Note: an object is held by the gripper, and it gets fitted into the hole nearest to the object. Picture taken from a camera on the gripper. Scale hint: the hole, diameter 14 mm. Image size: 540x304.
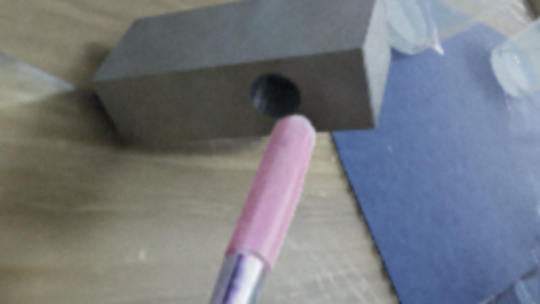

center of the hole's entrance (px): (275, 96)
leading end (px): (298, 123)
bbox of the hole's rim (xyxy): [250, 73, 301, 118]
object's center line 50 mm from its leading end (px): (236, 290)
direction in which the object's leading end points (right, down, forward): [0.29, -0.78, 0.55]
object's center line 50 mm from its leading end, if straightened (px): (242, 289)
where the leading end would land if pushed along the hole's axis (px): (308, 91)

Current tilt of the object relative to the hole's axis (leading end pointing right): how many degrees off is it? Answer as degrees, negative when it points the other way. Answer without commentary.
+1

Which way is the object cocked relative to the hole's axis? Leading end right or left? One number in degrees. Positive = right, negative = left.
+1

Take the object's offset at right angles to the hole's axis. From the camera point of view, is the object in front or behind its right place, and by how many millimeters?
In front, 5.2 mm

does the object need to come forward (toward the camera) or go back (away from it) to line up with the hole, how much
back, 5.2 mm

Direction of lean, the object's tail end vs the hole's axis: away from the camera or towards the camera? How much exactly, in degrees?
away, 1 degree

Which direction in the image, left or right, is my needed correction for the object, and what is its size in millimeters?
Left, 7.9 mm

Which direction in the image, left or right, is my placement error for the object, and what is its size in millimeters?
Right, 7.9 mm
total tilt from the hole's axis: 2 degrees
